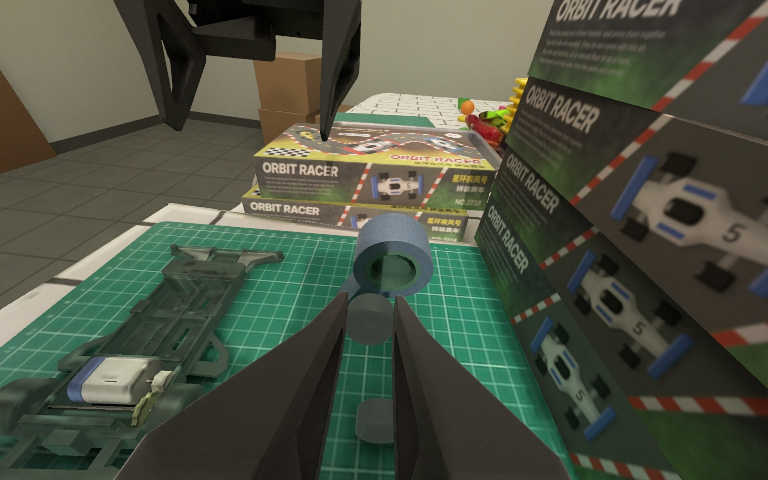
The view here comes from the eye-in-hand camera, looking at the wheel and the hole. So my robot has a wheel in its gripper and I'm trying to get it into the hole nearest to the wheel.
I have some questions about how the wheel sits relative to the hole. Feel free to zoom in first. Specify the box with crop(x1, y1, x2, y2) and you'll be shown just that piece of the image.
crop(300, 230, 450, 380)
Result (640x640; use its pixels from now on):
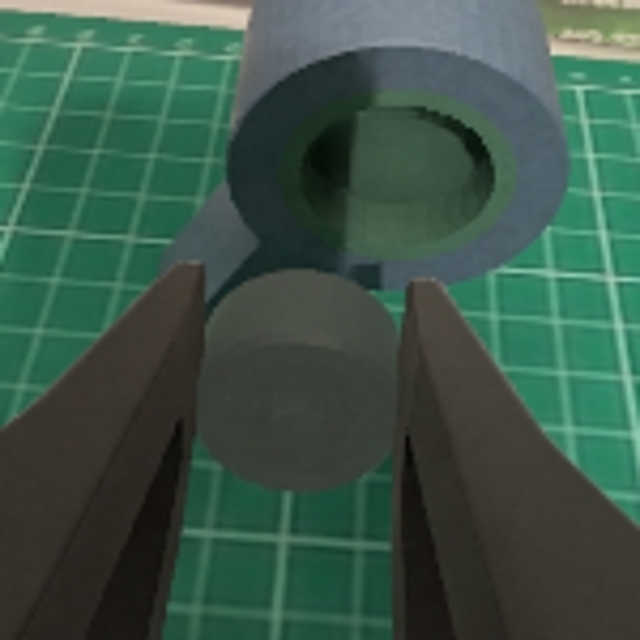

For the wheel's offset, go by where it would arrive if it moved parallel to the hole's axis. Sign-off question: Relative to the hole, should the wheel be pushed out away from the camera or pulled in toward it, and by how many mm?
In toward the camera, 2 mm

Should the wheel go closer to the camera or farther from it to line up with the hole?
Closer

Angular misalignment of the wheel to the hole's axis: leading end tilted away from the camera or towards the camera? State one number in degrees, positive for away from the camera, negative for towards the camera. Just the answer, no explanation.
11

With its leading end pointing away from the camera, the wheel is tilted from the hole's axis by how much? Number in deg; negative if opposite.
11

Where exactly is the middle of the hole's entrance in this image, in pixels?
(397, 179)

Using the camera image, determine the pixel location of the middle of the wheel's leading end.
(302, 345)

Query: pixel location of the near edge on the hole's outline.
(401, 105)

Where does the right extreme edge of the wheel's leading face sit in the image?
(401, 347)

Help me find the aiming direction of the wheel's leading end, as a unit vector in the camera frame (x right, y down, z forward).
[0.01, -0.44, 0.90]

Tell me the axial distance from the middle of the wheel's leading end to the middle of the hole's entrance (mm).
24 mm

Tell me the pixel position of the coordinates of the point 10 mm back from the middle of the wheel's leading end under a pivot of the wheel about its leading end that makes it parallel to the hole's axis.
(297, 426)

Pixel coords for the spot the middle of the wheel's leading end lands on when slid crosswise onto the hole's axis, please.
(399, 335)

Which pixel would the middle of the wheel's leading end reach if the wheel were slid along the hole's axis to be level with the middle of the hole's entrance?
(313, 189)
